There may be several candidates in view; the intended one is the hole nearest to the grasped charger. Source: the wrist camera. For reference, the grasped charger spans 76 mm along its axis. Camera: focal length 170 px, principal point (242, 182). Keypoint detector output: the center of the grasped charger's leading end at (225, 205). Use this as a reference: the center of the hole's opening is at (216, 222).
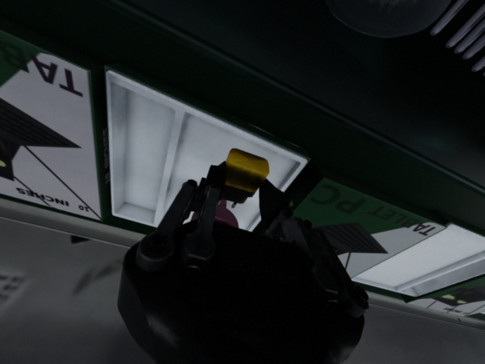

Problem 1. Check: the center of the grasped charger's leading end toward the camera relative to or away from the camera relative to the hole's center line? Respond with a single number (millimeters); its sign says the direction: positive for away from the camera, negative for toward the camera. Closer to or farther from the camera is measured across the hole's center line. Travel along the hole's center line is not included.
2.9
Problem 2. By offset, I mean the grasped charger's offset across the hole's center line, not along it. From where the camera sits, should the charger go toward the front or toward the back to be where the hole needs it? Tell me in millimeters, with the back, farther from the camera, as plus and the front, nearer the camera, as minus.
-2.9 mm
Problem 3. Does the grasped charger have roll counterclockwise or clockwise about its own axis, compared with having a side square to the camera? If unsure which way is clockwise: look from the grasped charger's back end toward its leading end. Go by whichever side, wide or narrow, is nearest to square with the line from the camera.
Counterclockwise
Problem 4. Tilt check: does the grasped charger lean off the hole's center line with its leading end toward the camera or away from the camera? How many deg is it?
9° away
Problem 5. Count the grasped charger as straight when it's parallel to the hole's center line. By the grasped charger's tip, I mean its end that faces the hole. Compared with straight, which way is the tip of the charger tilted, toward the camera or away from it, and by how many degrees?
Away from the camera, 9°
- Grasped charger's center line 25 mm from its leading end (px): (232, 193)
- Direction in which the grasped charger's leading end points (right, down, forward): [-0.36, 0.62, 0.69]
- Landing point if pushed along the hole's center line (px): (217, 220)
